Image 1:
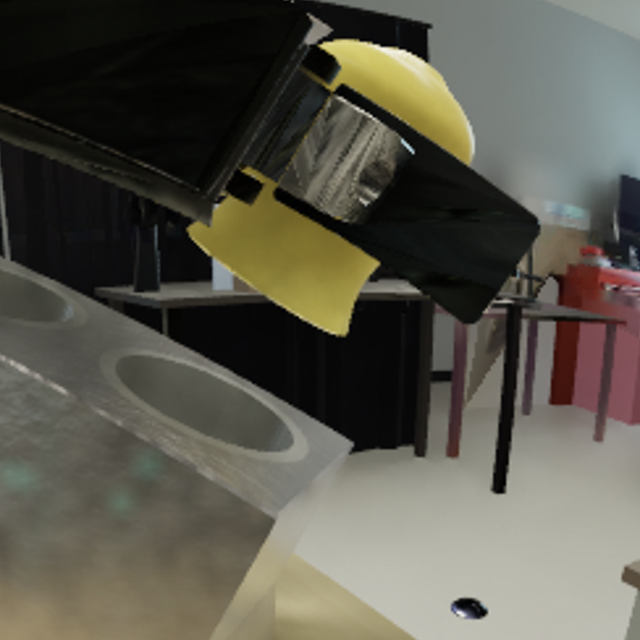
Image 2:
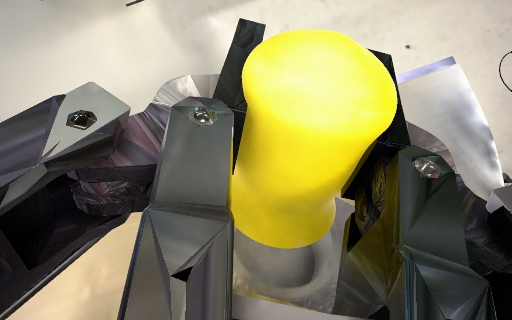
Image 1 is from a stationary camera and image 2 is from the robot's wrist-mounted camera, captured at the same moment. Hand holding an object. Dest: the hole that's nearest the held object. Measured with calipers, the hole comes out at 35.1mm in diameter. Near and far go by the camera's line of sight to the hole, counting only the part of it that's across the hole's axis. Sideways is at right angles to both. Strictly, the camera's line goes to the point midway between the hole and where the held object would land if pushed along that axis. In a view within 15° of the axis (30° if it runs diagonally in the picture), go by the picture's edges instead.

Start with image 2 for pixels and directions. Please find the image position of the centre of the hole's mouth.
(282, 235)

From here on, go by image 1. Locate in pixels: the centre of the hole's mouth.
(206, 400)

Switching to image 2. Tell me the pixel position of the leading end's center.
(278, 196)

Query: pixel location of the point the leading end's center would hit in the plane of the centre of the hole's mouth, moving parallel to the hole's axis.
(265, 228)

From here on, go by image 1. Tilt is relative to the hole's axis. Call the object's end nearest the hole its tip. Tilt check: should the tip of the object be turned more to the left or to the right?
right

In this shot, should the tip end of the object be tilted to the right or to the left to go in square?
It should be tilted to the right.

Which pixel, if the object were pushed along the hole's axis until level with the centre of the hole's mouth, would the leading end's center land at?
(214, 392)

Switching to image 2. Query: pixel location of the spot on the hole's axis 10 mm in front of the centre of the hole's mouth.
(289, 223)

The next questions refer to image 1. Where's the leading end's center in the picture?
(267, 281)

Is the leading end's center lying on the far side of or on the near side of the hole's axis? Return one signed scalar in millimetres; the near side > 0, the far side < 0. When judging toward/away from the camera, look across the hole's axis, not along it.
-6.4

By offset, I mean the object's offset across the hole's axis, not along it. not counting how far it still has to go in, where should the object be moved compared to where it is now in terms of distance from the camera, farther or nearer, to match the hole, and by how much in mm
nearer, 6.4 mm
